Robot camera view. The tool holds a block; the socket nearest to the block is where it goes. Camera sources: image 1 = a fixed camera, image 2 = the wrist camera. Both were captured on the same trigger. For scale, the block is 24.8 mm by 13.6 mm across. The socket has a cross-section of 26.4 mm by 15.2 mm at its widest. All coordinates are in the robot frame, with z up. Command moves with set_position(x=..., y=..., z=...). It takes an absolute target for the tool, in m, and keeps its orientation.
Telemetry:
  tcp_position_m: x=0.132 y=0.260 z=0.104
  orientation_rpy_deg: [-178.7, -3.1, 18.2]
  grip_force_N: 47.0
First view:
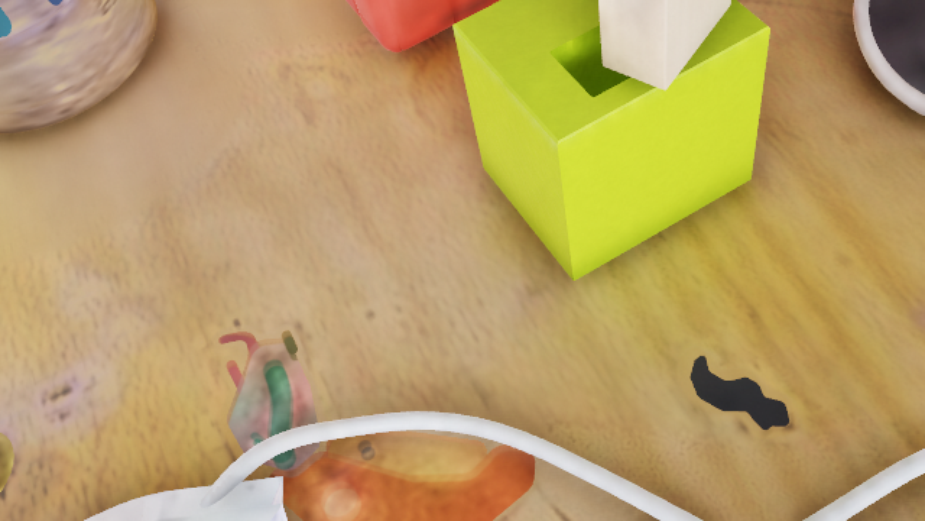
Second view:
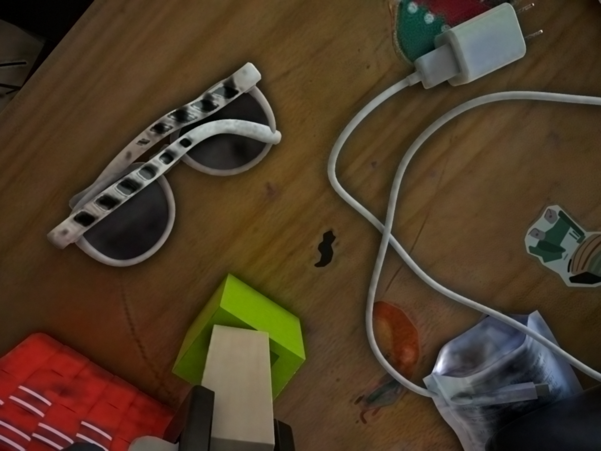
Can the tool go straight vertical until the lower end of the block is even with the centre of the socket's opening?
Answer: set_position(x=0.132, y=0.260, z=0.104)
